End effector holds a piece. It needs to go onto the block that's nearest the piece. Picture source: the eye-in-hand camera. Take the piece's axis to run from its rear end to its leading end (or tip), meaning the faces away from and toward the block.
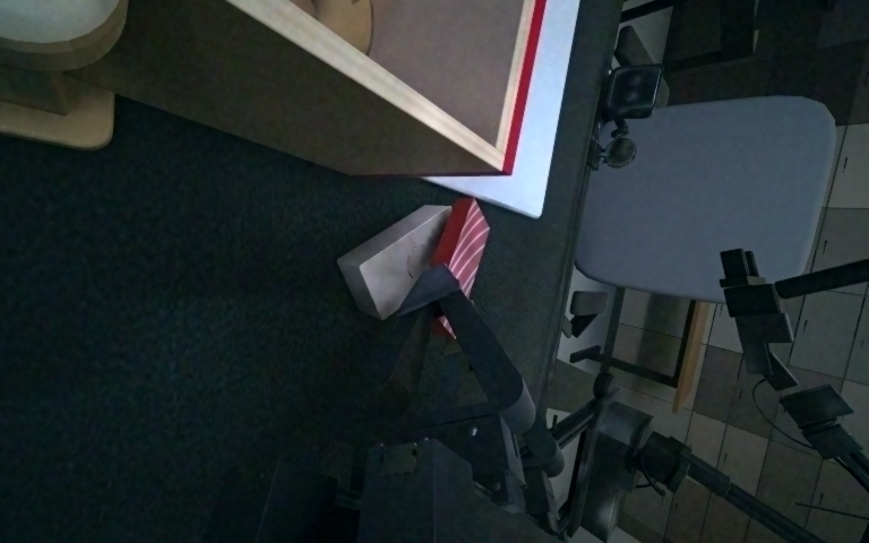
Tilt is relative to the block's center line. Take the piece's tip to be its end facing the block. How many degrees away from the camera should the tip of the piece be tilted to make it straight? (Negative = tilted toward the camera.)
10°

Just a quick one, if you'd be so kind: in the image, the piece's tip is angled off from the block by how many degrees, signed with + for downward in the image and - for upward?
+13°

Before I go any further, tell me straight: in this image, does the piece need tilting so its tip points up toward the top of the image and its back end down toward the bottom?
Yes

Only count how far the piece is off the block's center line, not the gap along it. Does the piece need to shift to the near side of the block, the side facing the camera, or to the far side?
near

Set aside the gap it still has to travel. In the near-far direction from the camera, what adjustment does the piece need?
Move it nearer the camera.

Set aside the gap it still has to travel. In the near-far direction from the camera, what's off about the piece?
It's too far from the camera.

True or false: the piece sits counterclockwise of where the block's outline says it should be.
True.

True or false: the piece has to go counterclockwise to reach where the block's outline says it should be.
False.

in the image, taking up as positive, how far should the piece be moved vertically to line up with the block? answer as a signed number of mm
-2 mm
